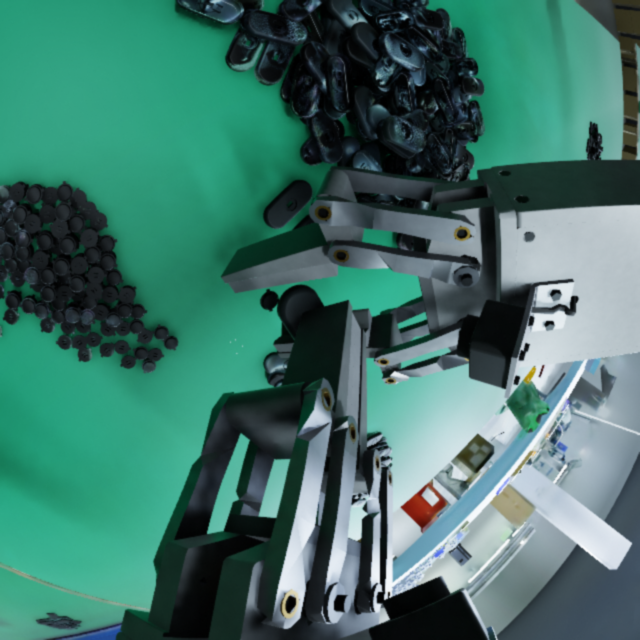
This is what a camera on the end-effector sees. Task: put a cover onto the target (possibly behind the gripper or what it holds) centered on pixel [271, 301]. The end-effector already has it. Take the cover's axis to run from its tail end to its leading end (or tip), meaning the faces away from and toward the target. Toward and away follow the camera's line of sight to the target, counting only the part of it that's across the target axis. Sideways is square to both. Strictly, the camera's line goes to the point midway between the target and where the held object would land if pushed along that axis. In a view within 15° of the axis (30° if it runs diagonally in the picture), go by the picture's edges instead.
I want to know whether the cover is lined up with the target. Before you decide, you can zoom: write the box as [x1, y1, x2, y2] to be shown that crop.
[220, 230, 360, 370]
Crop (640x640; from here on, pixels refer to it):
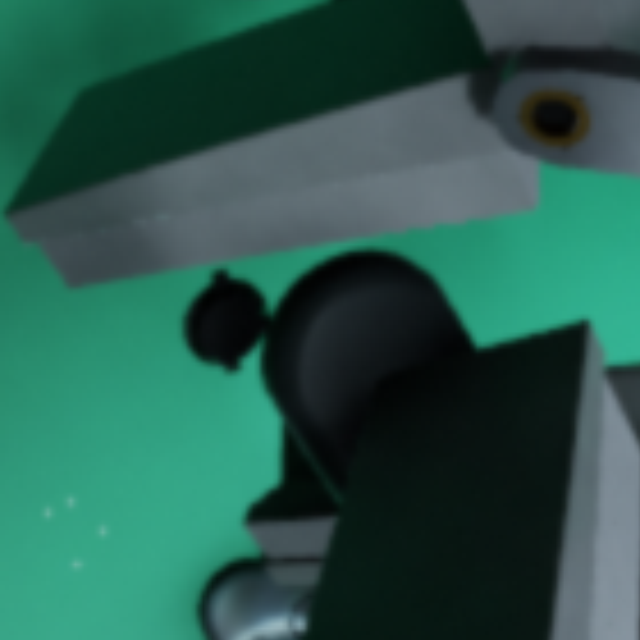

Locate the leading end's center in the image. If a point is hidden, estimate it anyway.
[406, 429]

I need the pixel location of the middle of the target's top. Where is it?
[233, 328]

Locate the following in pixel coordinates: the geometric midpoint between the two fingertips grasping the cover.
[523, 448]

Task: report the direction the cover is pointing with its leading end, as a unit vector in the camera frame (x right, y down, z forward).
[-0.49, -0.38, 0.78]

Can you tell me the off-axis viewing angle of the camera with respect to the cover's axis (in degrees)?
37.3 degrees

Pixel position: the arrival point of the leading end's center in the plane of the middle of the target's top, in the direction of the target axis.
[263, 309]

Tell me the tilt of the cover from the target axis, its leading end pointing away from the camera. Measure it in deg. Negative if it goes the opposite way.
5.0

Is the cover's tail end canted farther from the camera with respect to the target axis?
No

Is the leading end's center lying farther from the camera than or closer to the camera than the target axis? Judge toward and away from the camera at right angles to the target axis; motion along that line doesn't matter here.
Farther
